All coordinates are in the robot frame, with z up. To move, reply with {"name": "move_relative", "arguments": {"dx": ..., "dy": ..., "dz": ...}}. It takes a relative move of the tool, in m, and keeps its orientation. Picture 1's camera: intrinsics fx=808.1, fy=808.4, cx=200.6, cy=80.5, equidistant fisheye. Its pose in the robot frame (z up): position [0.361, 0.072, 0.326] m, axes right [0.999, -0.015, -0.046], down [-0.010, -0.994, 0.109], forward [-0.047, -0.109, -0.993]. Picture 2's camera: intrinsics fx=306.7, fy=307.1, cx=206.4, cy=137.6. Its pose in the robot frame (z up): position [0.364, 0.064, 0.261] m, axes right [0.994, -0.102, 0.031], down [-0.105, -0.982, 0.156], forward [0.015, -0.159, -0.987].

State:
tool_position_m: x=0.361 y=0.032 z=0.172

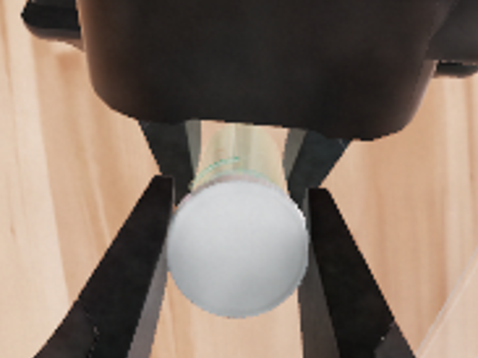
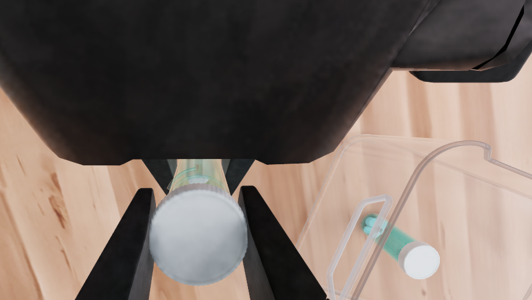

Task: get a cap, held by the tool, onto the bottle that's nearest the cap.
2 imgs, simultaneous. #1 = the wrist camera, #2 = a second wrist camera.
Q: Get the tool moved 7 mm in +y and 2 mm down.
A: {"name": "move_relative", "arguments": {"dx": 0.000, "dy": 0.007, "dz": -0.002}}
